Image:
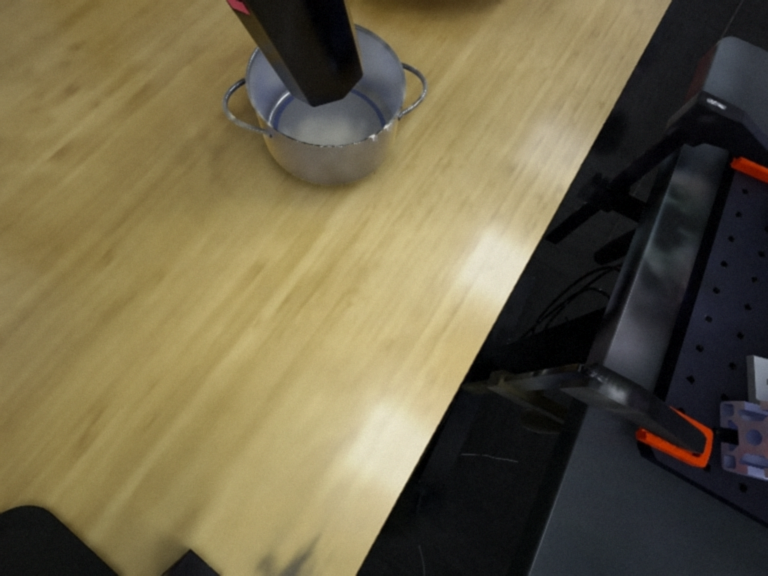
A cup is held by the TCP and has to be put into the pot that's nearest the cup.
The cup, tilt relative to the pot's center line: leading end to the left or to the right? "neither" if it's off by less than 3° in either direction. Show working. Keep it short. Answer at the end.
Leading end at [326, 75]
30 mm back along its center line: [308, 35]
If it were straight, that would be at [324, 35]
The difference has a component of 15.8 px to the left
At about 1.64 px/mm, that's 15.8 / 1.64 = 9.6 mm
Its back end leans asin(9.6 / 30) = 19° that way, so its leading end points to the right
Answer: right

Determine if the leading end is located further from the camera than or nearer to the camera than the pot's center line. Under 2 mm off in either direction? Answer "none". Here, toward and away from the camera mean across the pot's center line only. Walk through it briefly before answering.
Leading end at [326, 75], pot at [327, 78]
Gap along the axis ≈ 12.5 mm
Pushed straight in, it lands at [327, 89]
Its miss has a component of 11.0 px nearer to the camera
Scale that way ≈ 1.12 px/mm
Offset = 11.0 / 1.12 = 9.8 mm
Answer: nearer

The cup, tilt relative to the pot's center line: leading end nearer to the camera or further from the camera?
nearer
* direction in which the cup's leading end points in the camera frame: [0.24, 0.32, 0.92]
